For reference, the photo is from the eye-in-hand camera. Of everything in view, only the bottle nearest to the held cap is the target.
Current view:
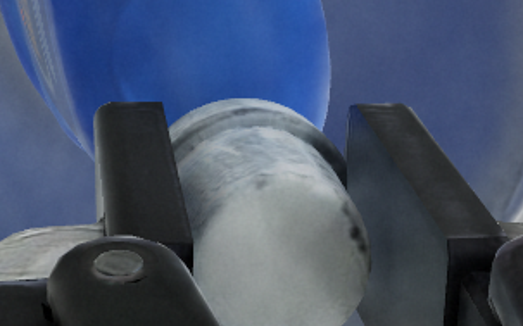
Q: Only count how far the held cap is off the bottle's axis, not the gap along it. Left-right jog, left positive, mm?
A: -3.2 mm
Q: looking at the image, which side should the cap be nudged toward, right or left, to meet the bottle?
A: right
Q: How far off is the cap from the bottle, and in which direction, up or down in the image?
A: 6.5 mm down
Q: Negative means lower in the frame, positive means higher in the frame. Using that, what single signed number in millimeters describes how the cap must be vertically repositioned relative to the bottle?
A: +6.5 mm
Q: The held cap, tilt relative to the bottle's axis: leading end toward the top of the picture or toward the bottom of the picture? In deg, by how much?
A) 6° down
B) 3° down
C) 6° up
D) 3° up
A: B
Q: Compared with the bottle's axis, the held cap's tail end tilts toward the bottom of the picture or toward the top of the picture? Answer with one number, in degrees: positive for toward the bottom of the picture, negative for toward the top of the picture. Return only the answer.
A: -3
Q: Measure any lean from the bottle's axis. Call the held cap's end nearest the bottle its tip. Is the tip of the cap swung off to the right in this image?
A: Yes.
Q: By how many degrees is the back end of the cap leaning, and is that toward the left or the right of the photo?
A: 2°, toward the left.
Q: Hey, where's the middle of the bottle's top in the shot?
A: (220, 92)
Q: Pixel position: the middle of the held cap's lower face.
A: (239, 202)
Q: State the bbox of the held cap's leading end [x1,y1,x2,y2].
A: [133, 97, 345, 304]
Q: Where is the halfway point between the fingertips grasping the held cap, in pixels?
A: (250, 182)
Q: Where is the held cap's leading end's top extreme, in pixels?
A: (241, 97)
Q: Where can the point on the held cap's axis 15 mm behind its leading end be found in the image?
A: (264, 238)
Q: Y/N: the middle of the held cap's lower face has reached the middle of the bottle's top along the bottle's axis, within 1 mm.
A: no
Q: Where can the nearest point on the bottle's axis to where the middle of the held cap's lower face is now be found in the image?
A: (267, 148)
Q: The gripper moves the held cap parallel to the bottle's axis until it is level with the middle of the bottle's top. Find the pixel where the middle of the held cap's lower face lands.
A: (196, 138)
